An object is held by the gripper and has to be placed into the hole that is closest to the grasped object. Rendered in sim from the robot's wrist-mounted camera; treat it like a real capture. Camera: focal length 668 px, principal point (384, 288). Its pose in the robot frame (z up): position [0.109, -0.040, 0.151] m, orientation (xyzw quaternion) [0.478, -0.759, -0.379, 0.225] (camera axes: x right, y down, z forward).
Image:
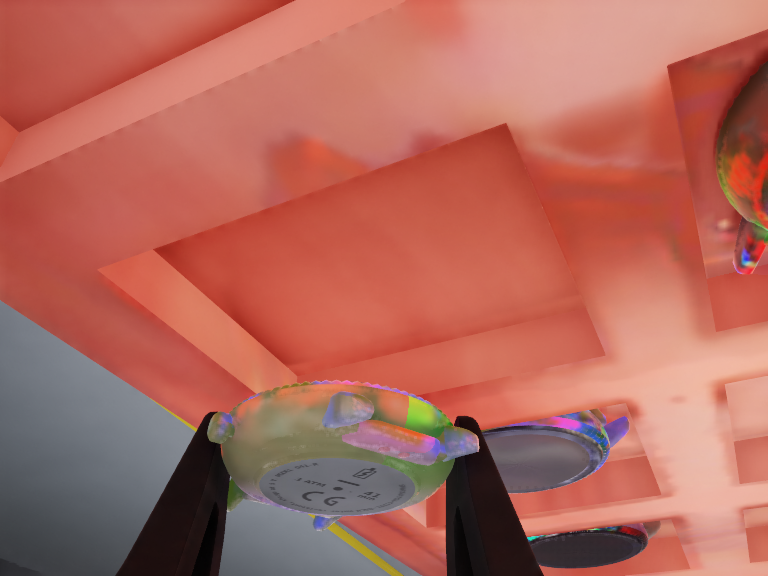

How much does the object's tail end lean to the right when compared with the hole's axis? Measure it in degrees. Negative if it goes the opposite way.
1
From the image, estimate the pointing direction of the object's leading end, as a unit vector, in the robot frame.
[0.01, 0.01, -1.00]
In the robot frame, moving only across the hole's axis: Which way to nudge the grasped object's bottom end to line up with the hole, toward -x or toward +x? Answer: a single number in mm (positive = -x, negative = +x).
-17
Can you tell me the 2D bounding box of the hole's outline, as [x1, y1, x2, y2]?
[93, 120, 607, 422]
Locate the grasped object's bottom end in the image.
(340, 431)
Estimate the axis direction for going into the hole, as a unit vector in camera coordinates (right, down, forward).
[0.02, -0.79, 0.61]
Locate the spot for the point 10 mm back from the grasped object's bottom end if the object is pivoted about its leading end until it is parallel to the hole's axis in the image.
(336, 483)
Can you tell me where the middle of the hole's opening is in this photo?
(369, 315)
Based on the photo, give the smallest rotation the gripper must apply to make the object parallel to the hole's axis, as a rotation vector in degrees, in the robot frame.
[-1, 1, 0]
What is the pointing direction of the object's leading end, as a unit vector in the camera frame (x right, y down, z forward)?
[0.00, -0.80, 0.61]
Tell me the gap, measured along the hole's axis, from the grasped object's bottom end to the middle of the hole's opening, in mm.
11
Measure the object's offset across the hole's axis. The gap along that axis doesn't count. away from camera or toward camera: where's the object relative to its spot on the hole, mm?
away from camera, 22 mm
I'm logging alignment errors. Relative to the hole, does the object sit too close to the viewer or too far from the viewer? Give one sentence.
It sits too far from the viewer.
